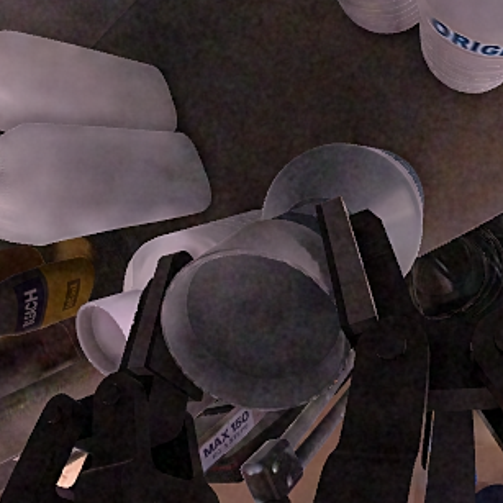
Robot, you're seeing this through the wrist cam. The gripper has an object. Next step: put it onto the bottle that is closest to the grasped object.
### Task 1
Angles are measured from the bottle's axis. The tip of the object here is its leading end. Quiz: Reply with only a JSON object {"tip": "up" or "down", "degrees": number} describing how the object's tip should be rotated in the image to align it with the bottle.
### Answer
{"tip": "down", "degrees": 5.2}
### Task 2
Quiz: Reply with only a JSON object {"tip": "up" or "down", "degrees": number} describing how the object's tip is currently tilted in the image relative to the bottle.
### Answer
{"tip": "up", "degrees": 5.2}
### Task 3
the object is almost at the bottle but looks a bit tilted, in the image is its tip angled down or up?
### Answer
its tip is angled up.
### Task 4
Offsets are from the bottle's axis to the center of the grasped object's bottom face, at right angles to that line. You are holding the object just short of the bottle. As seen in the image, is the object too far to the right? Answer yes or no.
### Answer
Yes
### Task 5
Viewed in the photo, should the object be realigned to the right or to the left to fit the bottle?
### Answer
Left
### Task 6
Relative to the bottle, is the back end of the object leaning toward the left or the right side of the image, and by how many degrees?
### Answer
Toward the right side, 12.5 degrees
